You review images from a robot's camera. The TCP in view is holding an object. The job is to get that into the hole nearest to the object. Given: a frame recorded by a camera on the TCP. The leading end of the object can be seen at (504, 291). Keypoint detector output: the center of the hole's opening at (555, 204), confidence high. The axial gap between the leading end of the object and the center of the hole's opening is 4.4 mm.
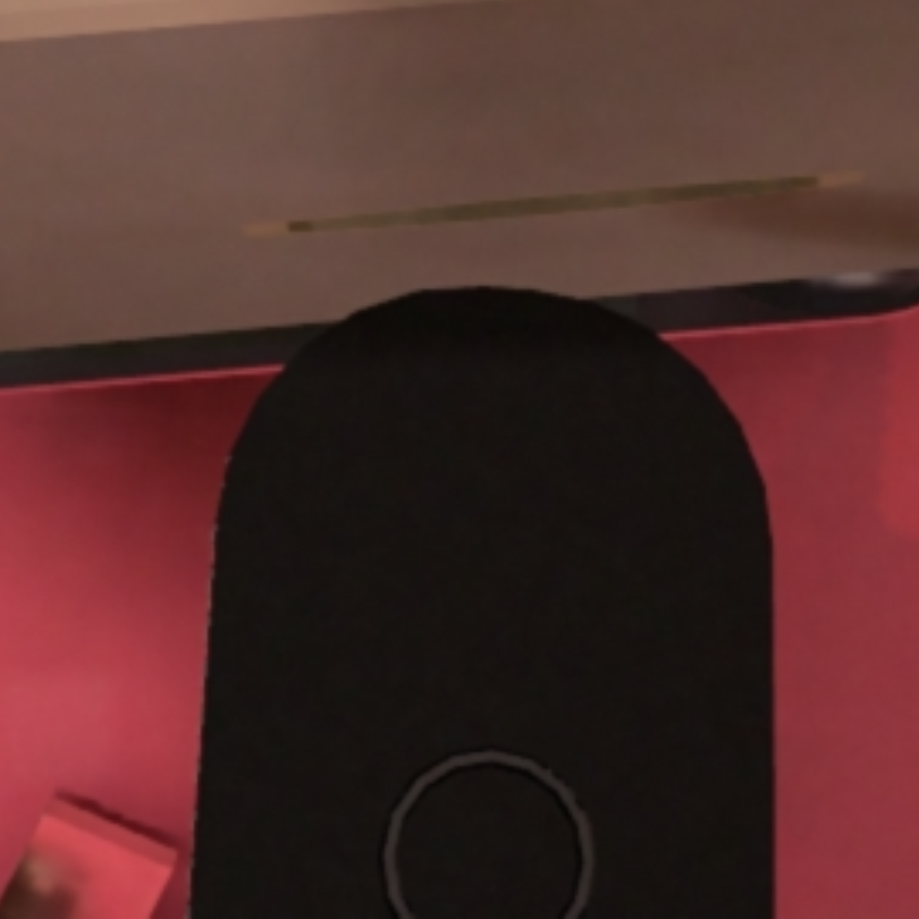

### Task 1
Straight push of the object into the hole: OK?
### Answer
Not yet. Swing the object's tail end 7 degrees to the right and 6 degrees further from the camera, pivoting on its leading end. Shift the object 2 mm to the right and 8 mm further from the camera. Then guide it straight in.
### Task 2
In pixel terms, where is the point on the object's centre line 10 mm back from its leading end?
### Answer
(494, 602)
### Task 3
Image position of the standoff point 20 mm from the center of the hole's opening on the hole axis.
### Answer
(612, 790)
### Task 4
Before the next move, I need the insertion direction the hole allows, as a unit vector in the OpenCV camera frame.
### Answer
[-0.10, -0.95, 0.30]
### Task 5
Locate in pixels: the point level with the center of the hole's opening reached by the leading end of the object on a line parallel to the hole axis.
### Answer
(492, 158)
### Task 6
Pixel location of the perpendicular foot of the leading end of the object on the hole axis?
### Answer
(567, 328)
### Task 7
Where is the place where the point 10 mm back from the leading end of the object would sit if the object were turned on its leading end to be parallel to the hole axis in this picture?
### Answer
(532, 606)
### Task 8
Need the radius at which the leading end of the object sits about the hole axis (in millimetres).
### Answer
8 mm
